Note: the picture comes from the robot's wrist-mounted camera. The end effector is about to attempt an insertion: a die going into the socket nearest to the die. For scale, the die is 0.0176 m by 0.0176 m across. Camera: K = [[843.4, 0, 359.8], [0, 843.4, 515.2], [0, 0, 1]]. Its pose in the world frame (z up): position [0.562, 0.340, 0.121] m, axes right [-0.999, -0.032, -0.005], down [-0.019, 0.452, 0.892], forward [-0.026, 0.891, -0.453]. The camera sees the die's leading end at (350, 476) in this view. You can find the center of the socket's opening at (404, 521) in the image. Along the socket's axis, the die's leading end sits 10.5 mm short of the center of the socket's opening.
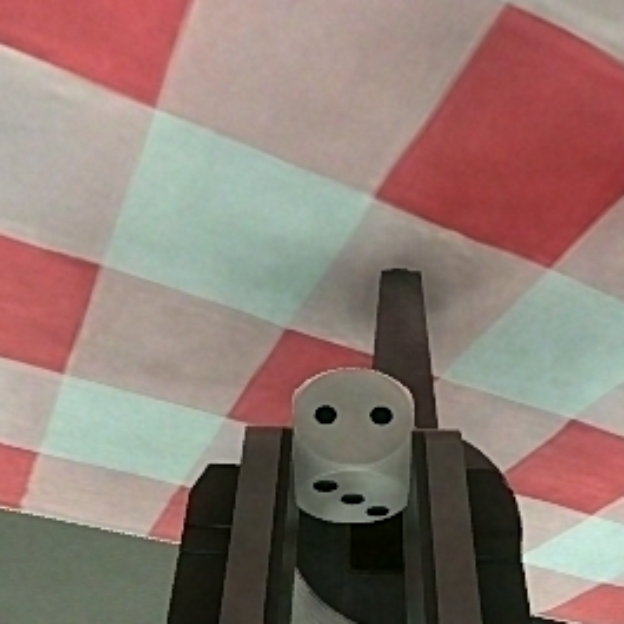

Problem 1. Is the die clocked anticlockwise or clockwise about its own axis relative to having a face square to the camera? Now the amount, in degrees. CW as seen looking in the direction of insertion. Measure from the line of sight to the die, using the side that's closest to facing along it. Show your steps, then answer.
Across its leading end, its midline runs from (296, 475) to (405, 476)
Square to the camera, that would run from (296, 473) to (405, 478)
So it's rolled about 2° anticlockwise
So: 2° anticlockwise
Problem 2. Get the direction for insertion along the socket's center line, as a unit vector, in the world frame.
[0.00, 1.00, 0.00]
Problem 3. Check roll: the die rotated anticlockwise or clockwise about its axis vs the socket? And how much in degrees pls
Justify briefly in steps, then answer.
Across its leading end, its midline runs from (296, 475) to (405, 476)
Matched to the socket, that would run from (296, 474) to (405, 477)
So it's rolled about 1° anticlockwise
So: 1° anticlockwise
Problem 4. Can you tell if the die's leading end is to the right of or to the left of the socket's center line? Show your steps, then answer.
Leading end at (350, 476), socket at (404, 521)
Gap along the axis ≈ 10.5 mm
Pushed straight in, it lands at (349, 506)
Its miss has a component of 55.9 px to the left
Scale that way ≈ 5.86 px/mm
Offset = 55.9 / 5.86 = 9.5 mm
So: left
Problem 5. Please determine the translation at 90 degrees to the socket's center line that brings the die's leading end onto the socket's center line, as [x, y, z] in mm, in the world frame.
[-9.3, 0.0, 2.7]
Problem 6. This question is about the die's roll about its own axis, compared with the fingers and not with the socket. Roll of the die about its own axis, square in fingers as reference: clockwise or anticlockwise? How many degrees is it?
1° anticlockwise
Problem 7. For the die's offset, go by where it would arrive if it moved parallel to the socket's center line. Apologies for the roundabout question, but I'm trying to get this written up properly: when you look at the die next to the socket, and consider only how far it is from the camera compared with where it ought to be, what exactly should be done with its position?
Move it closer to the camera
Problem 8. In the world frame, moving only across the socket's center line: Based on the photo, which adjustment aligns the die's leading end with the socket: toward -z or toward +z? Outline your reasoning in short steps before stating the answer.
Move to the right ≈ 9.5 mm, along [-1.00, 0.00, 0.10]
Move further from the camera ≈ -1.7 mm, along [-0.10, 0.00, -1.00]
z: 9.5 × 0.1 + -1.7 × -1.0 = 2.6 mm
So: +z
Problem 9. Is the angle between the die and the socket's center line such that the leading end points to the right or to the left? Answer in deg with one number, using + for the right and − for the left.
0
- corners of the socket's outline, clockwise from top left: (351, 473), (455, 476), (459, 572), (349, 569)
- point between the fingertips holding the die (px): (350, 504)
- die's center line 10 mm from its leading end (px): (352, 443)
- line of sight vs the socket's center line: 27°
